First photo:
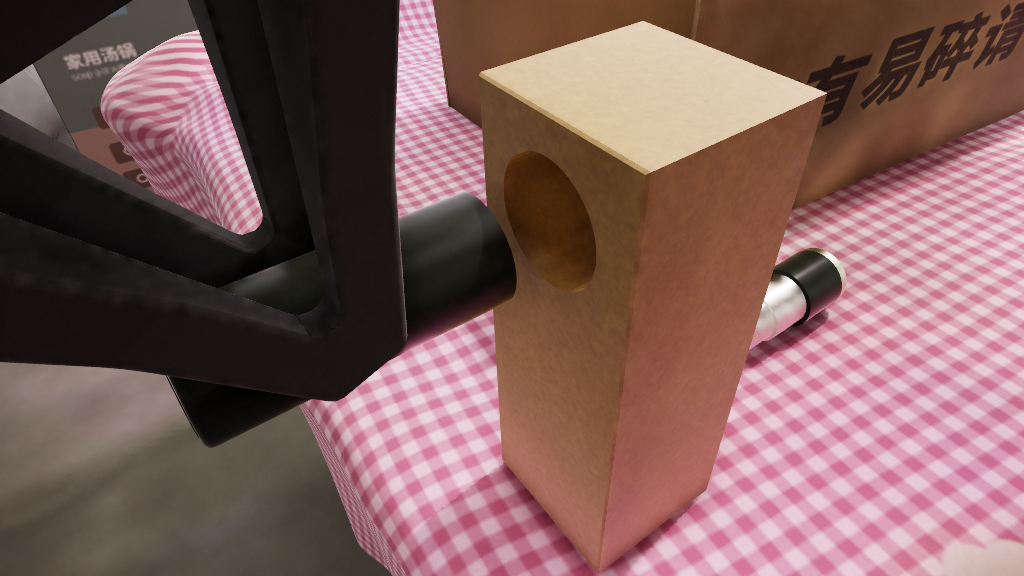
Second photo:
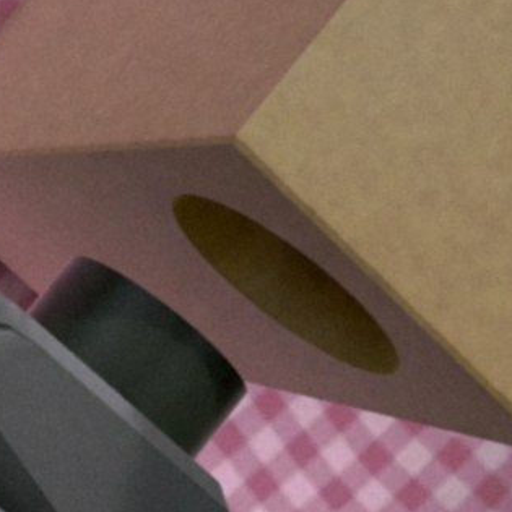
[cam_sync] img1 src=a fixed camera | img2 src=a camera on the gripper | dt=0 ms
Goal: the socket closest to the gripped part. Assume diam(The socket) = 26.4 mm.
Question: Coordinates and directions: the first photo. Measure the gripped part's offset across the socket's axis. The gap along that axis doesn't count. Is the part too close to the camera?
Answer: No.
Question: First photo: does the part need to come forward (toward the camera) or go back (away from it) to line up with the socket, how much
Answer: forward, 7.0 mm
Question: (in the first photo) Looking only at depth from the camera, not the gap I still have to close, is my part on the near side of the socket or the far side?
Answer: It's on the far side.
